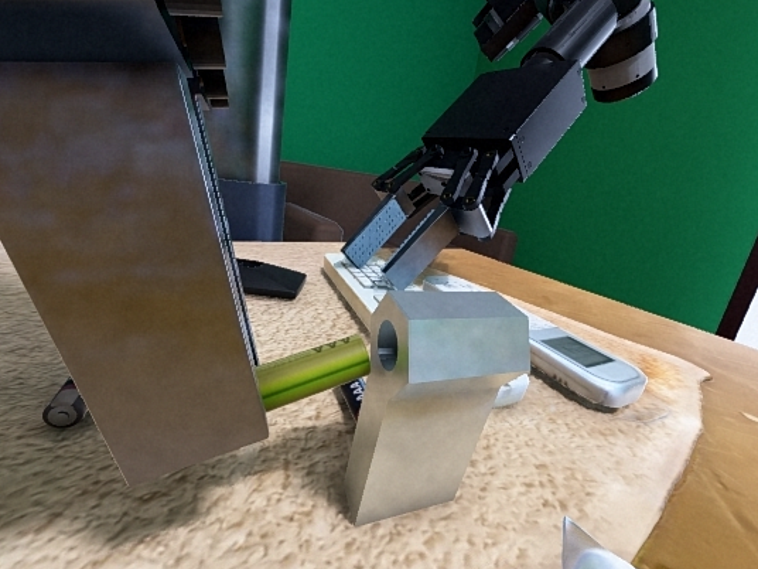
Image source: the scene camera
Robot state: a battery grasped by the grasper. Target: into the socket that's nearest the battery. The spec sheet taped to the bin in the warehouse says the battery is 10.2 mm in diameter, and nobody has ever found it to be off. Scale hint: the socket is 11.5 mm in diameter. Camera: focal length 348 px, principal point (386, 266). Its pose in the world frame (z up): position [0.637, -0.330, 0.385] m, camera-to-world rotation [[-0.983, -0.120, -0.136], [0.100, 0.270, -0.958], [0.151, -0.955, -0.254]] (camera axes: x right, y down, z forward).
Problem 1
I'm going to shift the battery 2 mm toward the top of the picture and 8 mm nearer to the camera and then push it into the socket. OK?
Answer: No. Tilt the battery's back end 14.8 deg toward the top of the picture and 7.7 deg nearer to the camera, pivoting on its leading end. Then make that move, and guide it straight in.

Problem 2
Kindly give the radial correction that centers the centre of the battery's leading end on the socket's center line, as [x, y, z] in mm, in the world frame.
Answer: [-1.8, 6.1, 5.5]

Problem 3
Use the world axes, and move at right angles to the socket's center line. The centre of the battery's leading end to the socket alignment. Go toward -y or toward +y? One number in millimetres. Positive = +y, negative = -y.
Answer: 6

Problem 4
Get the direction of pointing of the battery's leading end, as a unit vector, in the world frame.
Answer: [-0.91, -0.29, 0.29]

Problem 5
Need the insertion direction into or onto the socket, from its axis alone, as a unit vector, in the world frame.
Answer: [-0.96, -0.28, 0.00]
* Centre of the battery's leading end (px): (364, 353)
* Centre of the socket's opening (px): (387, 345)
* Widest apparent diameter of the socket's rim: 51 px
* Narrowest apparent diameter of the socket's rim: 20 px
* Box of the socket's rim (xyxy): [377, 320, 397, 371]
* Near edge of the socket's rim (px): (397, 344)
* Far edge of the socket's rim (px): (377, 346)
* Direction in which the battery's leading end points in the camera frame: [0.91, -0.24, 0.33]
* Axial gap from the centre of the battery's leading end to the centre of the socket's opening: 3 mm
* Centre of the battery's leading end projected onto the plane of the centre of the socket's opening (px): (374, 352)
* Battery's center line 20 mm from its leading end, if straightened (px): (280, 358)
